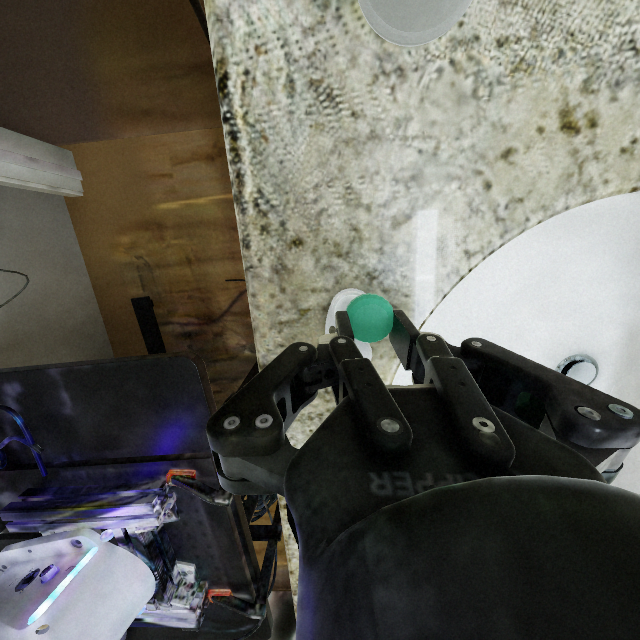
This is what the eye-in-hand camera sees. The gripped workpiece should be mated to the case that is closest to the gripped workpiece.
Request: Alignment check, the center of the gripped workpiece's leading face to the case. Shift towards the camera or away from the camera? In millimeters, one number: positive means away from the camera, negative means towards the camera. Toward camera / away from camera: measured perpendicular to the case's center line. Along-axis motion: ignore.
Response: -4.5
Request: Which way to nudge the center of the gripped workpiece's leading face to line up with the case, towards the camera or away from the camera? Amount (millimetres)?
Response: towards, 4.5 mm
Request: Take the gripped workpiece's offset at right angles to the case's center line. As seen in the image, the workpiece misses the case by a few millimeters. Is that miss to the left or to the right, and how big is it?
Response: To the right, 9.4 mm
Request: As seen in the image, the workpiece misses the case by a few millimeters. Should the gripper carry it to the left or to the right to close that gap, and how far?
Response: To the left, 9.4 mm
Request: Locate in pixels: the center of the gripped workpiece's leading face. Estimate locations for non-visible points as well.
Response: [368, 317]
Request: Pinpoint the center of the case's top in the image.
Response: [351, 312]
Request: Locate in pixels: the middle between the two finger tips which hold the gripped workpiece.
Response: [368, 323]
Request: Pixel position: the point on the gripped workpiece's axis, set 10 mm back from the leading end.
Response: [370, 321]
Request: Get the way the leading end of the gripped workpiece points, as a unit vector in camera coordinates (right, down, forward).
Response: [0.05, -0.27, 0.96]
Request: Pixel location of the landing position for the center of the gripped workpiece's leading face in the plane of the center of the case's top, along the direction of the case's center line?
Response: [367, 313]
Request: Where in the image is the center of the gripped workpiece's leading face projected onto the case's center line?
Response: [352, 315]
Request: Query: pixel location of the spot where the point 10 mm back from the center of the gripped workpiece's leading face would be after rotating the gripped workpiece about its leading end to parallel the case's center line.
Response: [370, 321]
